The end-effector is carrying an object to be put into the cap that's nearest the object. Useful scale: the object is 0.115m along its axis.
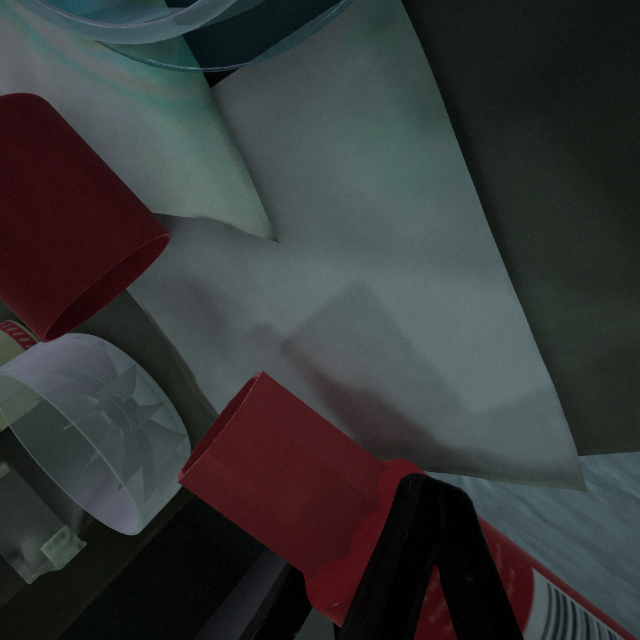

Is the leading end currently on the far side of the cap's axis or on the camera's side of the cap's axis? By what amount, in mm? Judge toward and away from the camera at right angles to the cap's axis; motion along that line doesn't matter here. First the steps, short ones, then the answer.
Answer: Leading end at (219, 423), cap at (109, 287)
Gap along the axis ≈ 35.6 mm
Pushed straight in, it lands at (95, 293)
Its miss has a component of 4.8 px towards the camera
Scale that way ≈ 0.81 px/mm
Offset = 4.8 / 0.81 = 5.9 mm
So: camera's side, 5.9 mm

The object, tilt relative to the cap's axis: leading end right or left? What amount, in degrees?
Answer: left, 9°
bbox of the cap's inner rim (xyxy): [46, 235, 168, 339]
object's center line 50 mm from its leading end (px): (406, 564)
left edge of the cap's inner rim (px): (47, 340)
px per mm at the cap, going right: 5.0
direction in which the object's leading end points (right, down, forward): [-0.78, -0.62, -0.12]
